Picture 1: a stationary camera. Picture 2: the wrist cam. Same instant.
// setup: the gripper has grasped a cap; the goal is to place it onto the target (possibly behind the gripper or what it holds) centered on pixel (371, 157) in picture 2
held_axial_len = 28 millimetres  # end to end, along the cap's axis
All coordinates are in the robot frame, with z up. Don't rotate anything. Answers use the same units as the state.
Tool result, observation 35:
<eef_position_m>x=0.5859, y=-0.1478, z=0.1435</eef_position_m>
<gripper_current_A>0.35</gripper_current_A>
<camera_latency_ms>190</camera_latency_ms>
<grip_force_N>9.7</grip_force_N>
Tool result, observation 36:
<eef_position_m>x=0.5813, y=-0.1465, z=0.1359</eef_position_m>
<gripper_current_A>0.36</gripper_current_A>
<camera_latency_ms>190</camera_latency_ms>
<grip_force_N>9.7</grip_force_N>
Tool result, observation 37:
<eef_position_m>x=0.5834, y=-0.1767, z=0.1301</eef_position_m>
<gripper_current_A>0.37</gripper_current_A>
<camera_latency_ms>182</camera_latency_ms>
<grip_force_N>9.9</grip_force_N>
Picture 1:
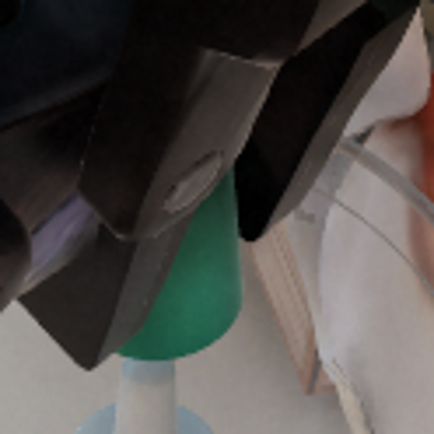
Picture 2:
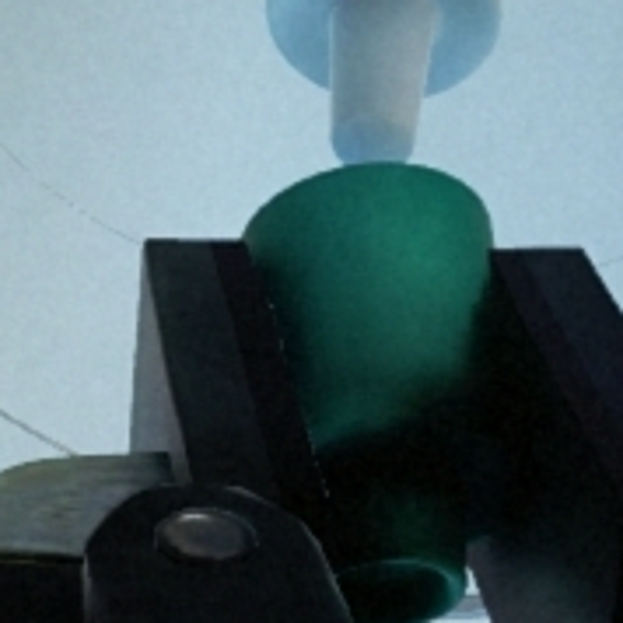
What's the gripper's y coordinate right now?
-0.1767 m
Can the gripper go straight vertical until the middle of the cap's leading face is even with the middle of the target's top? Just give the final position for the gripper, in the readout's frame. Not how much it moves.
x=0.5834, y=-0.1767, z=0.1208
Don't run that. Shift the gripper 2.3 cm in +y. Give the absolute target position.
x=0.5834, y=-0.1537, z=0.1301
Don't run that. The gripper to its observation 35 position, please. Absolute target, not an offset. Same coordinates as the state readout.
x=0.5859, y=-0.1478, z=0.1435
